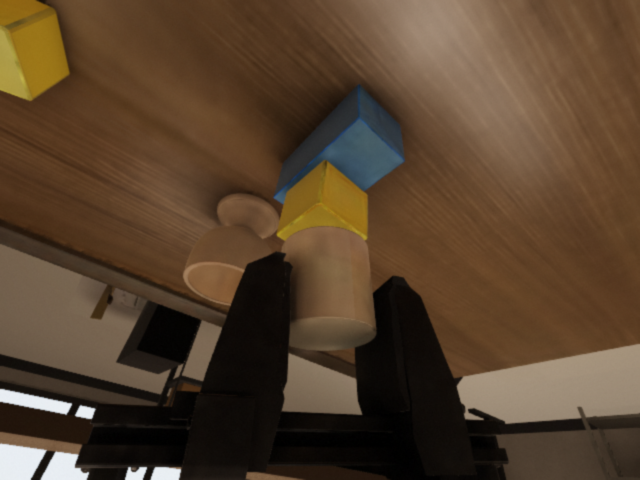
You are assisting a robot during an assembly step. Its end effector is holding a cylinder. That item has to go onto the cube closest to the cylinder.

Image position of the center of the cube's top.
(321, 237)
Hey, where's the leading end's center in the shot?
(324, 251)
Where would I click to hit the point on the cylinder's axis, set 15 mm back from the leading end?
(325, 290)
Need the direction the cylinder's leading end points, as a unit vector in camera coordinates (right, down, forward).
[0.00, -0.82, 0.58]
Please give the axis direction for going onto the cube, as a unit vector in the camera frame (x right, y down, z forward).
[0.09, -0.76, 0.64]
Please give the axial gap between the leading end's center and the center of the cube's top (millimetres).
21.0
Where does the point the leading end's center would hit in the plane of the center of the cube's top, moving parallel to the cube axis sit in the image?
(329, 209)
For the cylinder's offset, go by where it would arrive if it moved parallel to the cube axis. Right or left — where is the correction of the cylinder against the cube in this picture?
Left
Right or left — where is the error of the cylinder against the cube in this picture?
Right
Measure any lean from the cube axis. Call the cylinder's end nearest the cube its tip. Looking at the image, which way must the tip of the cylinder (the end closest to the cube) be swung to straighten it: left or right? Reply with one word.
right
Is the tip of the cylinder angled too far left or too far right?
Too far left
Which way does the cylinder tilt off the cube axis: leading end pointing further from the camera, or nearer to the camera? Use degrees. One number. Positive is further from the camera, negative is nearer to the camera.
-4.6
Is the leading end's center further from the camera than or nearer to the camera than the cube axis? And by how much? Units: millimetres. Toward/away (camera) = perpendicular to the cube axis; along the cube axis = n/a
17.3 mm nearer
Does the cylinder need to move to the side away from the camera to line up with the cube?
Yes
